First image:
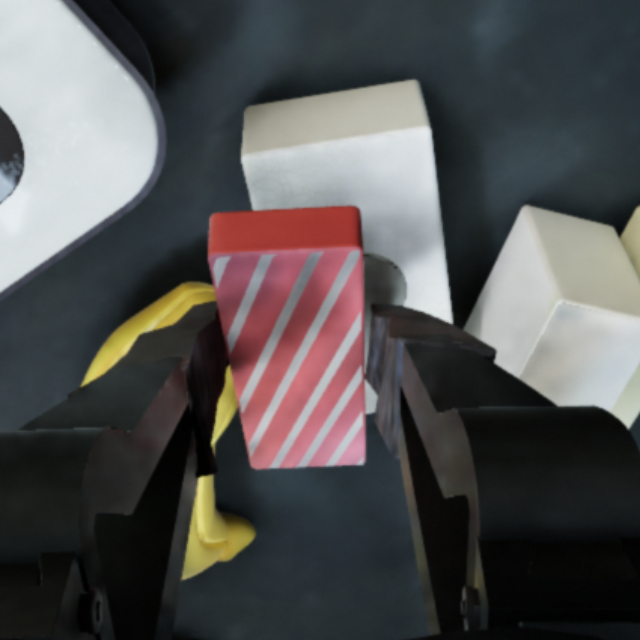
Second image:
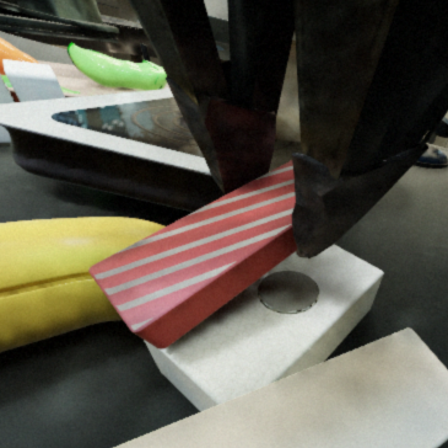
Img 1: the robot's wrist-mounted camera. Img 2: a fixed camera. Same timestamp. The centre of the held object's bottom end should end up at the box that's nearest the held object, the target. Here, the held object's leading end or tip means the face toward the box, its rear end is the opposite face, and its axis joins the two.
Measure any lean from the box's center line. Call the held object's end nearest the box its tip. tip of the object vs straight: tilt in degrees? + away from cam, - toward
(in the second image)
+11°
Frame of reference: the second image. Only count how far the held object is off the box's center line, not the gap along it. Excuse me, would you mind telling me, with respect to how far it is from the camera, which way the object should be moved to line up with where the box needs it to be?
Nearer the camera
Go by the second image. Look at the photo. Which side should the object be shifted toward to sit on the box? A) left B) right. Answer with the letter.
B
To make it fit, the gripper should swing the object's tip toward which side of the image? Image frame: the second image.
Left
